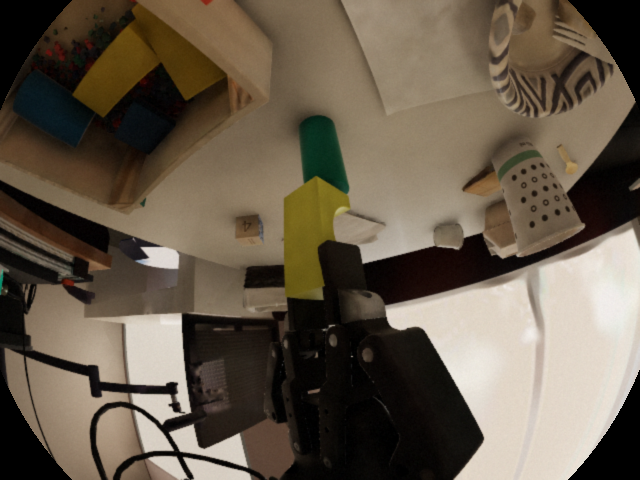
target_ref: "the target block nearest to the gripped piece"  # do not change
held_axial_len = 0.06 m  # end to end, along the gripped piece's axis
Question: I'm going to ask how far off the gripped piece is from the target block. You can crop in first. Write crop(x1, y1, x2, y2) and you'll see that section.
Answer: crop(250, 150, 410, 310)
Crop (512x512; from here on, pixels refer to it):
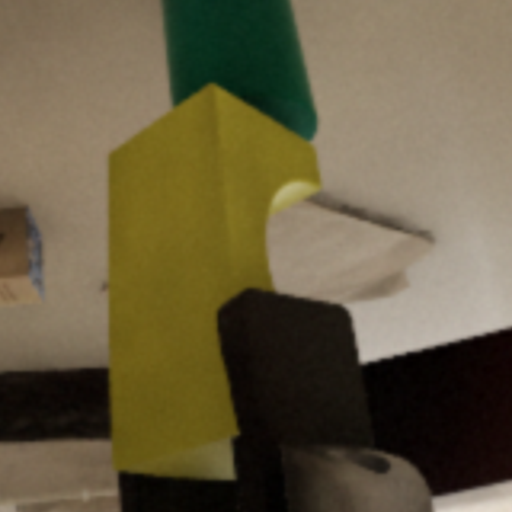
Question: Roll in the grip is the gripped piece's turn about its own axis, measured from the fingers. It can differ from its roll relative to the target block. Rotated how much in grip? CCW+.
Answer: -12.2°
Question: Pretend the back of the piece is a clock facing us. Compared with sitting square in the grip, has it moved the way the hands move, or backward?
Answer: It has moved the way the hands move, 12.2°.
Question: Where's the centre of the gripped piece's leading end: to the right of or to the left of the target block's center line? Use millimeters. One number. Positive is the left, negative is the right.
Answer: 7.3
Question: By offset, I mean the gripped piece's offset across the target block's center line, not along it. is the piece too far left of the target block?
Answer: yes
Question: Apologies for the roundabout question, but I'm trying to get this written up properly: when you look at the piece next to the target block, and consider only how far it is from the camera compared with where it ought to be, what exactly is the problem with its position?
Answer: It's too close to the camera
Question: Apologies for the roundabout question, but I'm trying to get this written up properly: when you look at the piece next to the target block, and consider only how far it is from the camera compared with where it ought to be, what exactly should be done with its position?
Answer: Move it farther from the camera
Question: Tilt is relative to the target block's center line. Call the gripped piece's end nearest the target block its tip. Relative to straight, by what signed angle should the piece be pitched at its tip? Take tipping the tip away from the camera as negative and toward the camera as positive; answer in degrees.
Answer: +4.2°
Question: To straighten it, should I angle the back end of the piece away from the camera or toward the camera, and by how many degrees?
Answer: Away from the camera, 4.2 degrees
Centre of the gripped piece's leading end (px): [211, 149]
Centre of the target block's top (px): [247, 136]
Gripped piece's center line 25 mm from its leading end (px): [221, 265]
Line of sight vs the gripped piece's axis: 54.9 deg
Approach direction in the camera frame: [-0.12, -0.93, 0.35]
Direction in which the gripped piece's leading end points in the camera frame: [-0.08, -0.91, 0.42]
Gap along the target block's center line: 3.4 mm
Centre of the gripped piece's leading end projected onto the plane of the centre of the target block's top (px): [209, 134]
